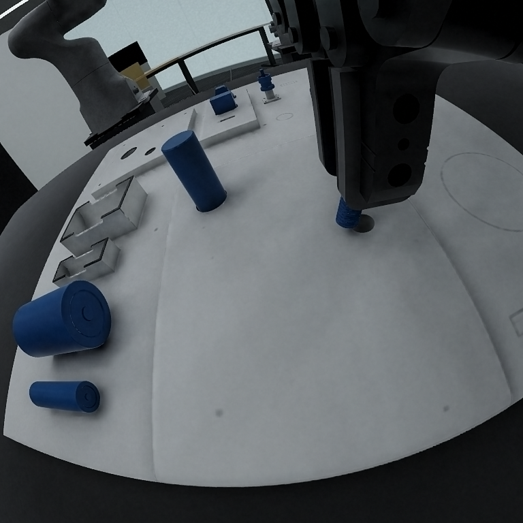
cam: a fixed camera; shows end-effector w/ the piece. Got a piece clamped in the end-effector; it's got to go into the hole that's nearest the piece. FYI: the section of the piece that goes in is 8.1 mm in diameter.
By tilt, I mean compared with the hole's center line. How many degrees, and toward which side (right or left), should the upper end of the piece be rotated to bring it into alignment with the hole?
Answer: 16° to the left
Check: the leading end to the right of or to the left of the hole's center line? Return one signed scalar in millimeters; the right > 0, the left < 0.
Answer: -5.5
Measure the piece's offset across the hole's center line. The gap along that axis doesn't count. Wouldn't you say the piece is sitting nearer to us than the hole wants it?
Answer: Yes
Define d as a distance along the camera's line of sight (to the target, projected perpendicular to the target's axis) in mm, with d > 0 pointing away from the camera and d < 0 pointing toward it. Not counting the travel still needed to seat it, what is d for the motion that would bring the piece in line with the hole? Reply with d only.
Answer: 1.9
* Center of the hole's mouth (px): (362, 222)
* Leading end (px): (346, 220)
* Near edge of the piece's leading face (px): (347, 228)
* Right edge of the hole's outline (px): (374, 222)
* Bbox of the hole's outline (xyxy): [350, 214, 374, 232]
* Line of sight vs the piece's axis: 50°
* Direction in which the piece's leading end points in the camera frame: [0.02, 0.63, 0.78]
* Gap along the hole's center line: 3.4 mm
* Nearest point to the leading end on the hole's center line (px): (362, 216)
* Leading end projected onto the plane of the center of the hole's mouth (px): (347, 227)
